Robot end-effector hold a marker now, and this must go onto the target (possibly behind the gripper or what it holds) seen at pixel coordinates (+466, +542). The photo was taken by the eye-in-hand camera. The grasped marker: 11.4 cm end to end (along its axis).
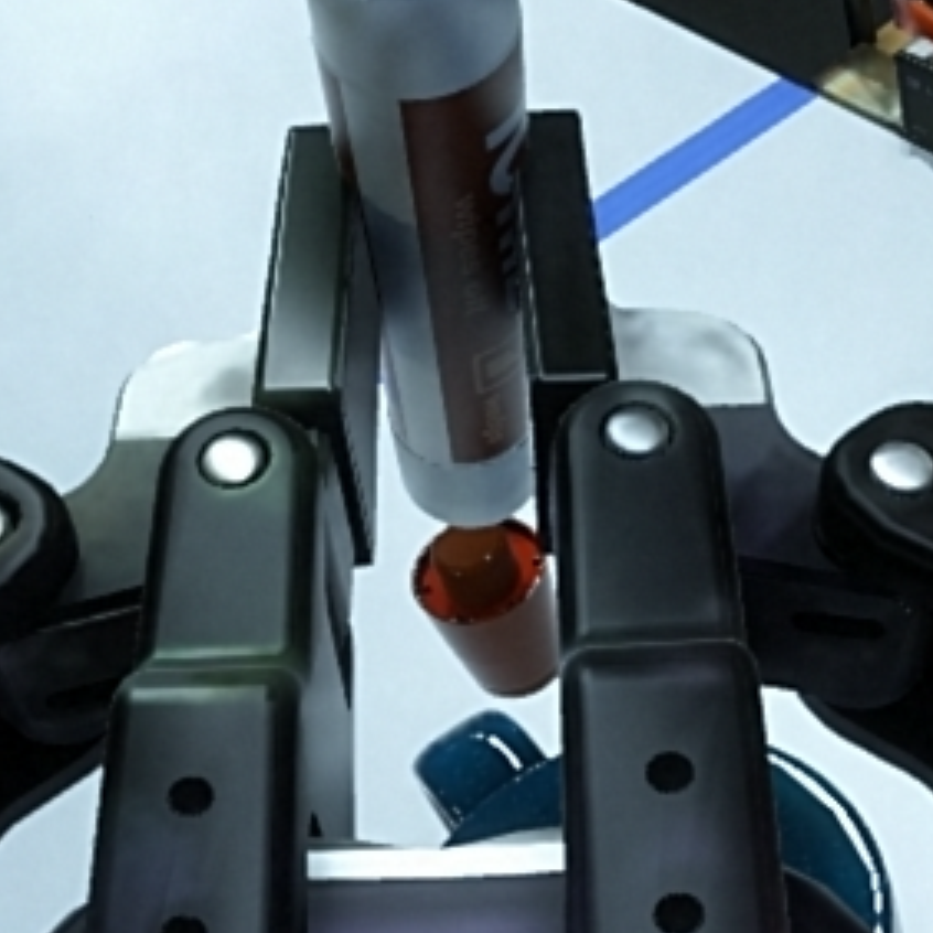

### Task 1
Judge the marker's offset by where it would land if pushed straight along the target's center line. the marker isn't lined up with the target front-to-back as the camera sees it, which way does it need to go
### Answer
back, away from the camera
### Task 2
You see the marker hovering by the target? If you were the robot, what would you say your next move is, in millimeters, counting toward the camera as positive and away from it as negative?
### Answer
-1.4 mm
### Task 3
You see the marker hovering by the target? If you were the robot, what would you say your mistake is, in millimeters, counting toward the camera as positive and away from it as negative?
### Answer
+1.4 mm
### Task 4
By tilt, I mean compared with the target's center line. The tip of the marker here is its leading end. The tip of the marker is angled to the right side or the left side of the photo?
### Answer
It is angled to the left side.
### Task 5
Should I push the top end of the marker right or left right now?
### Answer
Left
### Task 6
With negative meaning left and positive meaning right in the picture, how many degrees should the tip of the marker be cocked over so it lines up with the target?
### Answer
7°
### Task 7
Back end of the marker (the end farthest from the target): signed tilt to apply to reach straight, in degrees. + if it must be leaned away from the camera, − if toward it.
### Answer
19°
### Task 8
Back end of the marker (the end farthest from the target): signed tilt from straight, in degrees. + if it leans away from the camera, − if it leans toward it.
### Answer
-19°
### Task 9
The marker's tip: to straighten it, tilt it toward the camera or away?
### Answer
Toward, by 19°.
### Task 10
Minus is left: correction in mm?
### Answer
-4.7 mm
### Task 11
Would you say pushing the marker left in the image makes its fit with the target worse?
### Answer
No
